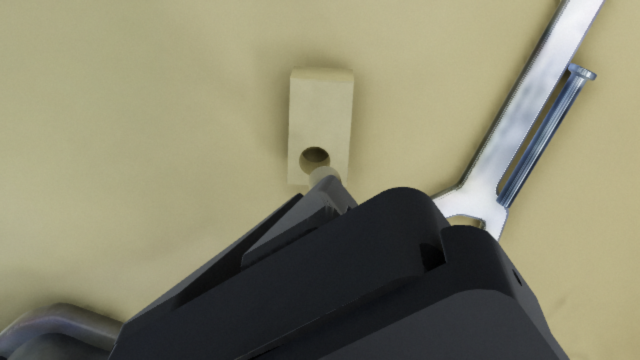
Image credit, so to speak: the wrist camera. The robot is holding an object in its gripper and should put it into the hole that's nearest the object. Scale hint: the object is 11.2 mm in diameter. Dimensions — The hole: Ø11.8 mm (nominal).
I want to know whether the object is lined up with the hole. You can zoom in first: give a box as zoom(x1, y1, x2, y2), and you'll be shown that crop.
zoom(270, 120, 370, 220)
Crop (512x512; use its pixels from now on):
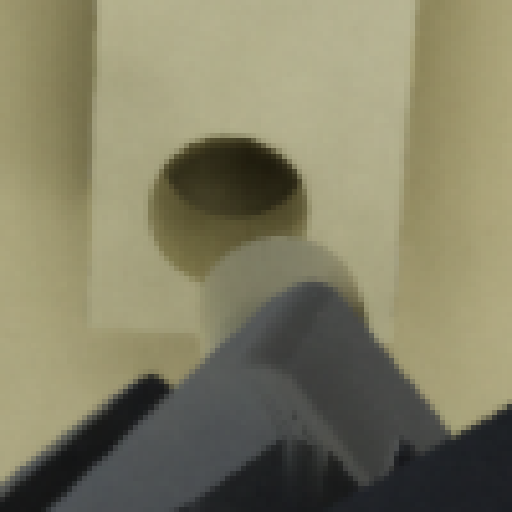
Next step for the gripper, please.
Tilt the object's back end 6° left and 4° toward the camera, pivoting on its leading end. Move the object 3.9 mm left. Then slide it straight in.
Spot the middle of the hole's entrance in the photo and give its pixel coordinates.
(228, 212)
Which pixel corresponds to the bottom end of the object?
(278, 309)
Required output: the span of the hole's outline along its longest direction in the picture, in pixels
162
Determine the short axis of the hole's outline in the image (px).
151
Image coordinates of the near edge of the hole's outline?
(233, 136)
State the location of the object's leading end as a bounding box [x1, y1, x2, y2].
[195, 233, 360, 382]
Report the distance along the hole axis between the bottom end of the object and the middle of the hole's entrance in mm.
18.8 mm
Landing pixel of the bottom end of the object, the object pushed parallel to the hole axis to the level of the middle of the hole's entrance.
(282, 213)
